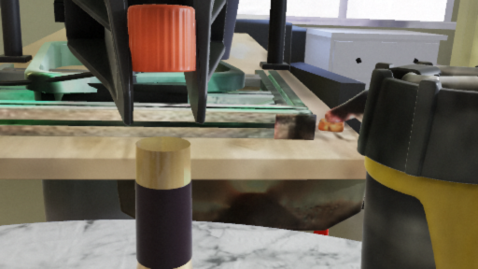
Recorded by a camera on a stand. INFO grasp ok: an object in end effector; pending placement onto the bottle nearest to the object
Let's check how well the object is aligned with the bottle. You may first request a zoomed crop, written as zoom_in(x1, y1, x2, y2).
zoom_in(30, 0, 260, 230)
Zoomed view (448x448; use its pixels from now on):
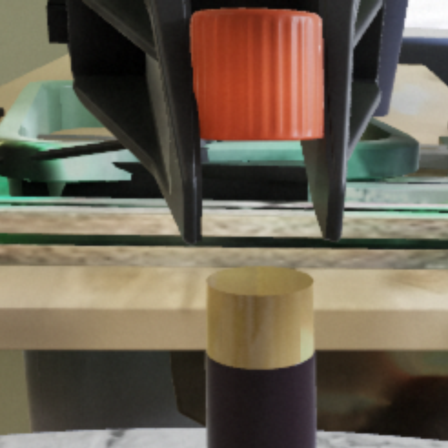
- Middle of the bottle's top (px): (260, 279)
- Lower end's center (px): (259, 137)
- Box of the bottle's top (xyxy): [205, 265, 312, 295]
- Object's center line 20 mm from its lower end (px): (256, 24)
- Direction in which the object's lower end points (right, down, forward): [0.00, 0.98, 0.18]
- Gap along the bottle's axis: 27.7 mm
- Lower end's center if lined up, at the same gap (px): (259, 135)
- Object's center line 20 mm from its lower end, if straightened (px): (259, 24)
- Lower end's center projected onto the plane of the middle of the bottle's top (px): (259, 283)
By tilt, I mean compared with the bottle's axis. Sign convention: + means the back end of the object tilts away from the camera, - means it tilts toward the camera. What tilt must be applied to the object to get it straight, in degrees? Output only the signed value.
-5.1
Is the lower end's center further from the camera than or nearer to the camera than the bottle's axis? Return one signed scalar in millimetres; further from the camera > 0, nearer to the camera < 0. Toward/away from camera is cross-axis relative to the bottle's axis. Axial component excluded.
-2.4
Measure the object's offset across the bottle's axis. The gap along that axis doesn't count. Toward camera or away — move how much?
2.4 mm away from the camera.
